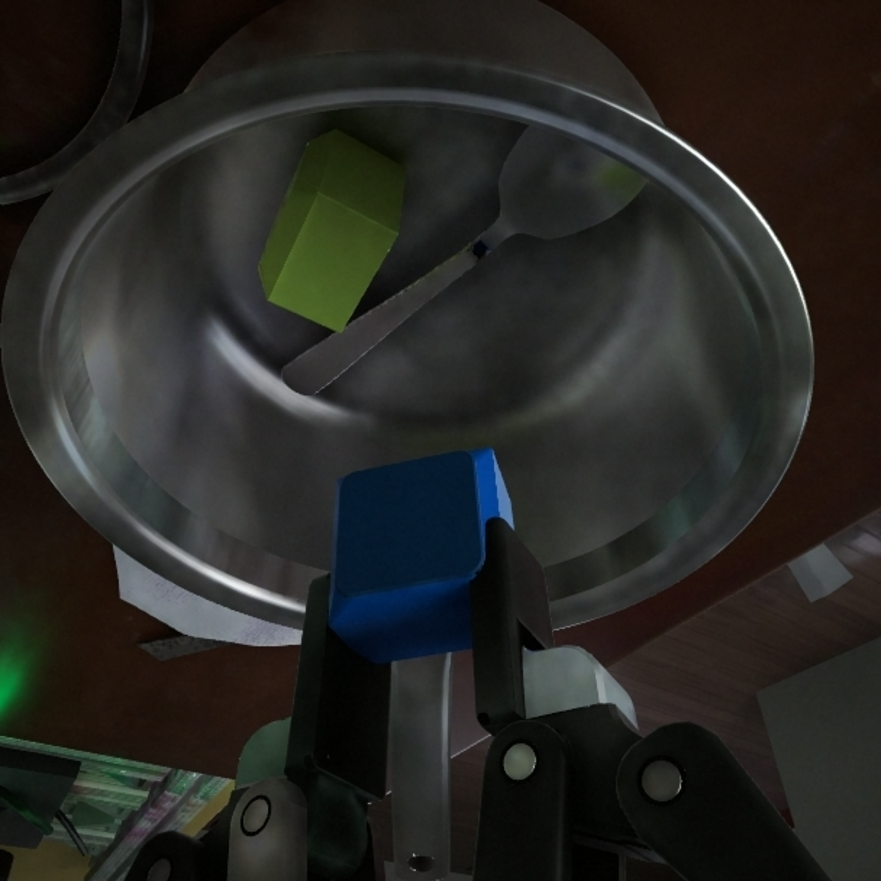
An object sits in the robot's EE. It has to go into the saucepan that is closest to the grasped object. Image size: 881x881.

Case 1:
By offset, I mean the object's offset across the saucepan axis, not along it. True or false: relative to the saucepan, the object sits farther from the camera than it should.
True
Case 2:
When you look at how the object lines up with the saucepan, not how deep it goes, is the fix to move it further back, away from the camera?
No
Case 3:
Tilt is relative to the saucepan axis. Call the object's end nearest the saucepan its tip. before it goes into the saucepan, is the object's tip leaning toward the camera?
yes
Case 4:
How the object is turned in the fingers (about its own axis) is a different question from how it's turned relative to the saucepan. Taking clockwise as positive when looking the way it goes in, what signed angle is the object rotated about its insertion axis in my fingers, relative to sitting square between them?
13.6°
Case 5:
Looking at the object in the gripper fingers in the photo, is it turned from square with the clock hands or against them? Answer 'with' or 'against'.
with
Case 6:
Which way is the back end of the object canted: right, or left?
It's canted right.
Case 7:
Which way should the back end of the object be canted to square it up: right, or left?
It should be canted left.
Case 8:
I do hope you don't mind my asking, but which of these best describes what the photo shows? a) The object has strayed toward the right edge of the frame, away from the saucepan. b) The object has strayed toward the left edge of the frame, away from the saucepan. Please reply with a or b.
a
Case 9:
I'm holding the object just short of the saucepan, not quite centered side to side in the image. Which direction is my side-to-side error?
Rightward.
